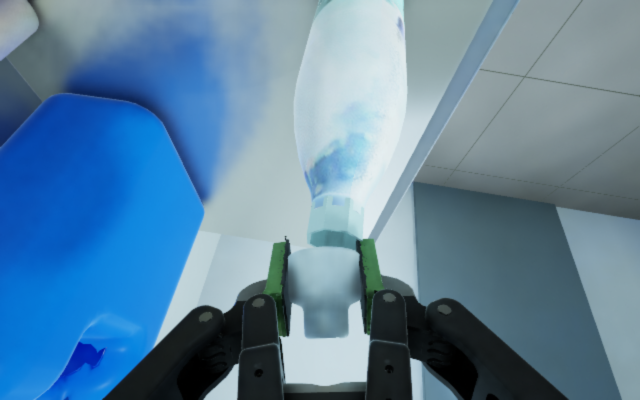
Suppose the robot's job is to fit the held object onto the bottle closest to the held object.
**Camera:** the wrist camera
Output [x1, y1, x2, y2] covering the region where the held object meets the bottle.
[210, 170, 420, 380]
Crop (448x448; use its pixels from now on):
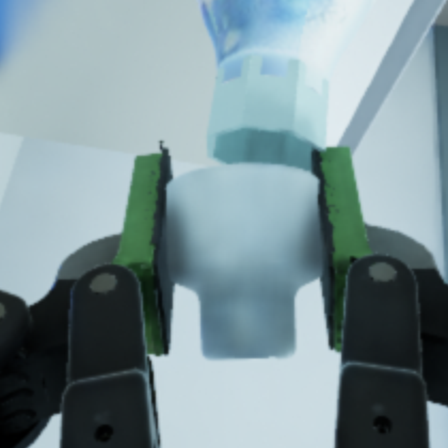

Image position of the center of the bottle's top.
x=264, y=153

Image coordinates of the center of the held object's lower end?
x=243, y=183

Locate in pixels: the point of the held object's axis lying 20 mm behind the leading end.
x=246, y=276

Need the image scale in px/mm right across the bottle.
4.3

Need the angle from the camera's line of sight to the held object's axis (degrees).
75.2

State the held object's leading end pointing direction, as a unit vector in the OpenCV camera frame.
[-0.03, -0.91, 0.42]

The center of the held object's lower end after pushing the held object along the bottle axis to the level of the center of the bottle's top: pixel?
x=247, y=145

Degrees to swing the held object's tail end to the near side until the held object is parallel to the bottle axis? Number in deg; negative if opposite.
8.0

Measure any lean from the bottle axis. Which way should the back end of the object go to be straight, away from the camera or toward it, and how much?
Toward the camera, 8.0 degrees.

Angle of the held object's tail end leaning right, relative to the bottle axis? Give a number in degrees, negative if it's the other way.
8.9

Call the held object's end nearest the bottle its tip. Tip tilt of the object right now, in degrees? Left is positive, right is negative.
+8.9°

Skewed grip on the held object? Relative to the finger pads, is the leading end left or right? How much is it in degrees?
0.2 deg left

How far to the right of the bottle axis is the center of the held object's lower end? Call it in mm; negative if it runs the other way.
-4.0

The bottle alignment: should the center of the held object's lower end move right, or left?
Right
